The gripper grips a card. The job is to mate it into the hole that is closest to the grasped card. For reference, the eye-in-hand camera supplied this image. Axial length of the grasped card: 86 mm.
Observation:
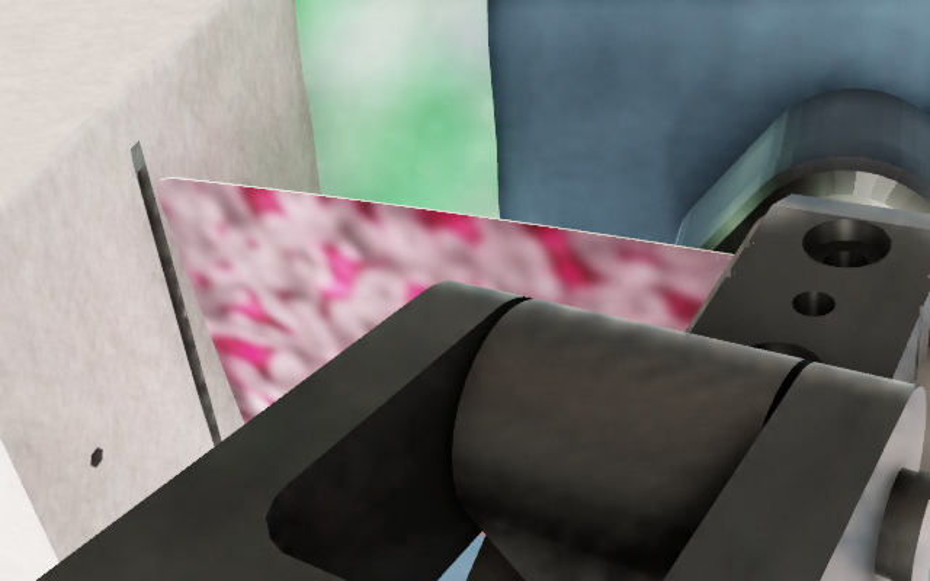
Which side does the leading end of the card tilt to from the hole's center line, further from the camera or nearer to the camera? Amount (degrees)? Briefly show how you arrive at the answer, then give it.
If it were straight, the card would be seen about 62° from end-on
It's seen about 53° from end-on
Its rear end leans 62 - 53 = 9° nearer to the camera, so its leading end points further from the camera
So: further, 9 degrees
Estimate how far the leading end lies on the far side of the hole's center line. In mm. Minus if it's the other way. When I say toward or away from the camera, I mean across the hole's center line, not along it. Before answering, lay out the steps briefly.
Leading end at [214, 344], hole at [187, 338]
Gap along the axis ≈ 5.4 mm
Pushed straight in, it lands at [181, 337]
Its miss has a component of 5.9 px nearer to the camera
Scale that way ≈ 3.5 px/mm
Offset = 5.9 / 3.5 = 1.7 mm
So: -1.7
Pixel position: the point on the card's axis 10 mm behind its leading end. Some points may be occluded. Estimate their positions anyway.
[272, 357]
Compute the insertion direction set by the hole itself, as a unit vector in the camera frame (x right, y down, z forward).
[-0.95, -0.17, 0.26]
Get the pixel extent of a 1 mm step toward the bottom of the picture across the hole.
7.0
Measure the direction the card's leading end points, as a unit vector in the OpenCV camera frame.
[-0.89, -0.16, 0.42]
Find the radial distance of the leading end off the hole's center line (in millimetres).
1.7 mm
